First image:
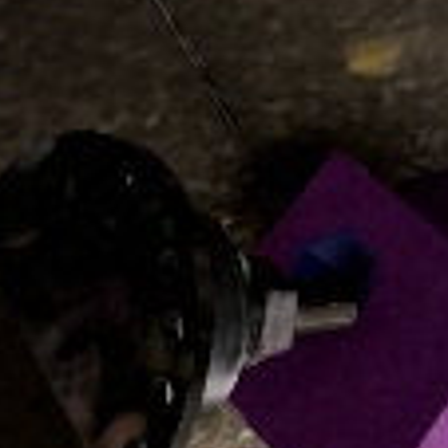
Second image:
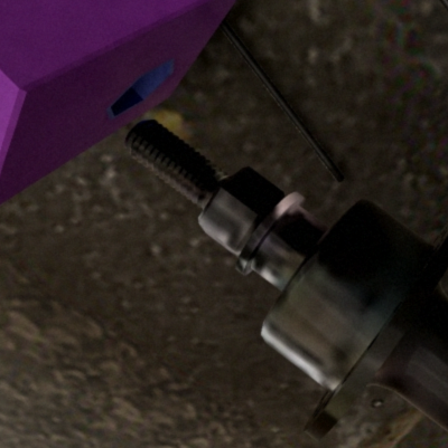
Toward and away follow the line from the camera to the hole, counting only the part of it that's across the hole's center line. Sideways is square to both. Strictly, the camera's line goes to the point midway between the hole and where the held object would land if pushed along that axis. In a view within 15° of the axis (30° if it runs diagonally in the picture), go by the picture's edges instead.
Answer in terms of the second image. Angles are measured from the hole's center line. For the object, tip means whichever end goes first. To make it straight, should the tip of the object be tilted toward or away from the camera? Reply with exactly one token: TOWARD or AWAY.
TOWARD
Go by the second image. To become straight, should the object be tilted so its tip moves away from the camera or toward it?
It should be tilted so its tip moves toward the camera.
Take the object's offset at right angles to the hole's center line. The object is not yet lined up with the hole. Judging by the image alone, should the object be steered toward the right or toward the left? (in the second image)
Toward the right
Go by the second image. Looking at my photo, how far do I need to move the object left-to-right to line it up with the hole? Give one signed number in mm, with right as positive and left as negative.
+5.9 mm
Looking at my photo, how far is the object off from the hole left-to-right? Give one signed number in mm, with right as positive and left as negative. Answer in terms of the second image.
-5.9 mm
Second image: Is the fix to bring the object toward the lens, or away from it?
Away from the lens, 5.5 mm.
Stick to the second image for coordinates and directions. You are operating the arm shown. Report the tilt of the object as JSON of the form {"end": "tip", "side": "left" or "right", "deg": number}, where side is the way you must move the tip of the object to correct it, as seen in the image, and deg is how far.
{"end": "tip", "side": "right", "deg": 9}
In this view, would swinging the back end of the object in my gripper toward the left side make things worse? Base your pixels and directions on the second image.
No
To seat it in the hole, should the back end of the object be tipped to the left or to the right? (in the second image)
left
